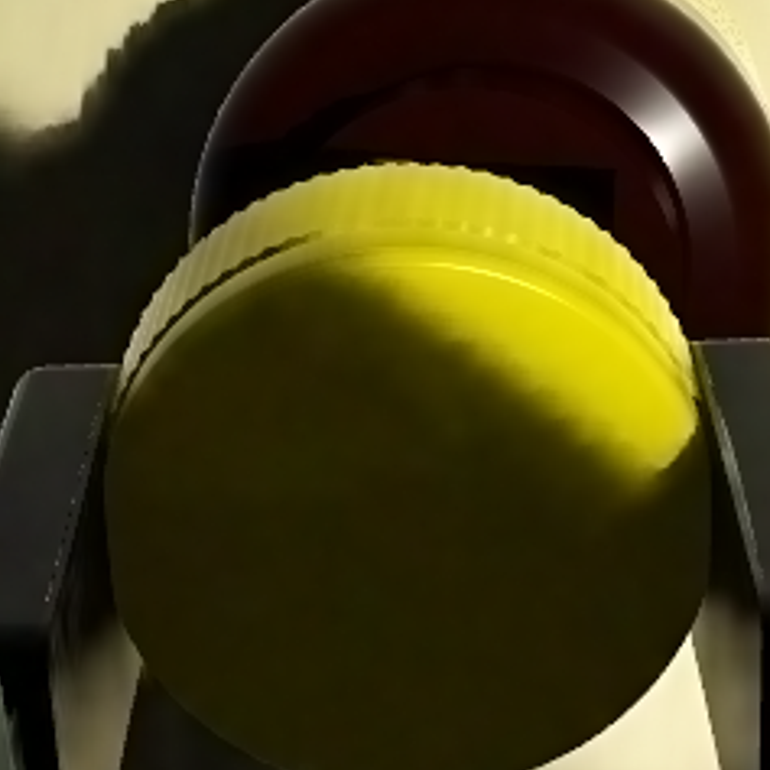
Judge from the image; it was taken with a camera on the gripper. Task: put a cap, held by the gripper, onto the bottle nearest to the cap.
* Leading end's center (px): (408, 437)
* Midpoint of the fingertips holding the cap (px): (411, 474)
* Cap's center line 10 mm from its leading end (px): (408, 506)
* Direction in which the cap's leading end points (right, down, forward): [-0.01, -0.38, 0.92]
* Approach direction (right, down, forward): [0.10, -0.19, 0.98]

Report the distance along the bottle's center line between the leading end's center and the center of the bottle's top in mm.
Hard to tell from nearly end-on: roughly 11 to 30 mm. A side view would help.
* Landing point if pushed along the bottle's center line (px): (433, 377)
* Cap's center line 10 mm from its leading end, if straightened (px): (392, 476)
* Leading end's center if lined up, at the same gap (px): (448, 352)

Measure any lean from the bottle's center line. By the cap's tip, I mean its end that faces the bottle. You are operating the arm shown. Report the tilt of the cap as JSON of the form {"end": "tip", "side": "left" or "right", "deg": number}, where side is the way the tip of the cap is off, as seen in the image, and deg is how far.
{"end": "tip", "side": "left", "deg": 6}

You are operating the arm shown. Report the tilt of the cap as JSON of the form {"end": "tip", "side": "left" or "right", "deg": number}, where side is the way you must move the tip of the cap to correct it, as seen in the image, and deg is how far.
{"end": "tip", "side": "right", "deg": 6}

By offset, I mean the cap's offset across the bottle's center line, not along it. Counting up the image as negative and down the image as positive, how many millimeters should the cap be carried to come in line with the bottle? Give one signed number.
-6.0 mm

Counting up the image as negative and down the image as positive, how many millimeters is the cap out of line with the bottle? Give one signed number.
+6.0 mm

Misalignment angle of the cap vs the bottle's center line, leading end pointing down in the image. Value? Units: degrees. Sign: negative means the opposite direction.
-12

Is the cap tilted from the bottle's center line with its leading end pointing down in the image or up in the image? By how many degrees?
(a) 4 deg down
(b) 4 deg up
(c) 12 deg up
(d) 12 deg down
c
